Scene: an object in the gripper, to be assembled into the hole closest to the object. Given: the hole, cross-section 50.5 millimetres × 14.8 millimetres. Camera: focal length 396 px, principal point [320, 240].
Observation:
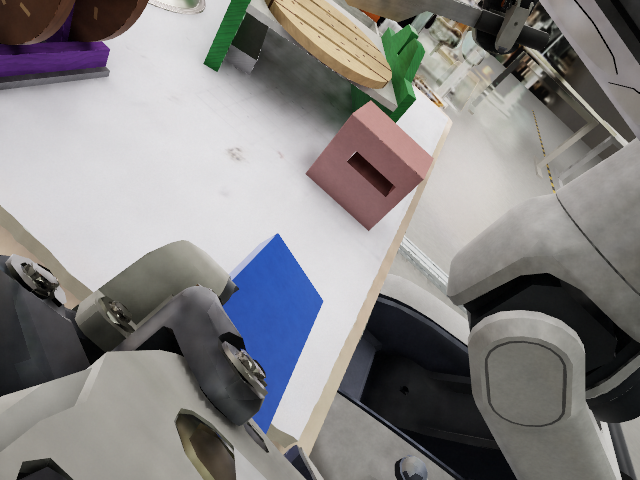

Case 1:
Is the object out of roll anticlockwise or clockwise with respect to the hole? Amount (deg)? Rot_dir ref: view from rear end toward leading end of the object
17° clockwise

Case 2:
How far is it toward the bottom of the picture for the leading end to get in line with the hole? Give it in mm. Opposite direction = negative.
0

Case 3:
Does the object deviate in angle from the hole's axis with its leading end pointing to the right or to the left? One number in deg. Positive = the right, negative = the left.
-9

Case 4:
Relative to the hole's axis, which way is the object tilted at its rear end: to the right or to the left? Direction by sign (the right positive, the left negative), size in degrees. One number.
9

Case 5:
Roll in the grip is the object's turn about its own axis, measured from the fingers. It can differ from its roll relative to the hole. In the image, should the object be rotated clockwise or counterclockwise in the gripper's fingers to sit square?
counterclockwise

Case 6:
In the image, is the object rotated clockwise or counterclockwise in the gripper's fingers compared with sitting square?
clockwise

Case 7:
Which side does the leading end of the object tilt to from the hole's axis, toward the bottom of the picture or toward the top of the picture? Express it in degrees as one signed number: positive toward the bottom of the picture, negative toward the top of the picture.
10

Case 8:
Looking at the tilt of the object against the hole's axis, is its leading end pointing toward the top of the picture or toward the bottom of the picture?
Down
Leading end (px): [292, 272]
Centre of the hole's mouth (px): [371, 174]
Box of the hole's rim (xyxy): [346, 150, 395, 197]
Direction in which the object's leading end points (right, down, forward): [0.22, -0.34, 0.92]
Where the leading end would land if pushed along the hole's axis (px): [370, 173]
